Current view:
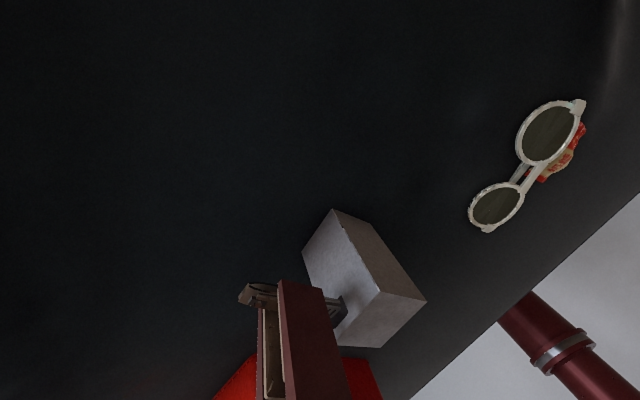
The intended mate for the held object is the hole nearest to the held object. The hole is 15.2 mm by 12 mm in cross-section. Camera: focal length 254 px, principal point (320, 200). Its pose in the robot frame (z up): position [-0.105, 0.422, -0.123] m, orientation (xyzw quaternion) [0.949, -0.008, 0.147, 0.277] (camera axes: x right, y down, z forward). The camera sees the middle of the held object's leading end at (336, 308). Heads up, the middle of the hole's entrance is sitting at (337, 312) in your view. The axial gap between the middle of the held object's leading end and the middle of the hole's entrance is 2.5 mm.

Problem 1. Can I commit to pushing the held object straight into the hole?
No. Twist the held object 6° anticlockwise, as seen from its tail end. Then guide it straight in.
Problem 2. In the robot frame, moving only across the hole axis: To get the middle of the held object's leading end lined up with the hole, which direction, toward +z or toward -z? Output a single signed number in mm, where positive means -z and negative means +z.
-0.1
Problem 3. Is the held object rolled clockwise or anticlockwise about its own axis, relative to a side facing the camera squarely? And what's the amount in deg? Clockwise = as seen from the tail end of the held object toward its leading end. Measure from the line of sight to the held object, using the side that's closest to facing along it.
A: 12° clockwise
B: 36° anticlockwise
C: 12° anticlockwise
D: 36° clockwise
B
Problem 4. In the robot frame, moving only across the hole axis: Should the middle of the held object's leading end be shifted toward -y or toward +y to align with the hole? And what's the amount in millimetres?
-y, 2.0 mm
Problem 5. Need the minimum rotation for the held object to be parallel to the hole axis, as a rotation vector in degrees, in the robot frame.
[0, 0, 0]
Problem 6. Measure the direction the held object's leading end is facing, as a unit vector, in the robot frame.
[0.87, -0.49, 0.00]
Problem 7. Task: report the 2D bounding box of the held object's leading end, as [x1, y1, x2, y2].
[329, 299, 342, 318]
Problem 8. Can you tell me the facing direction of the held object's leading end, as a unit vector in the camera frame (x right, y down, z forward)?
[0.80, 0.33, 0.50]
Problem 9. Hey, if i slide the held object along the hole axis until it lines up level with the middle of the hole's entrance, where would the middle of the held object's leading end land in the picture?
(339, 309)
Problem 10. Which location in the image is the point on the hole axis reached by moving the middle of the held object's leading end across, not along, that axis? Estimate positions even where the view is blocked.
(334, 311)
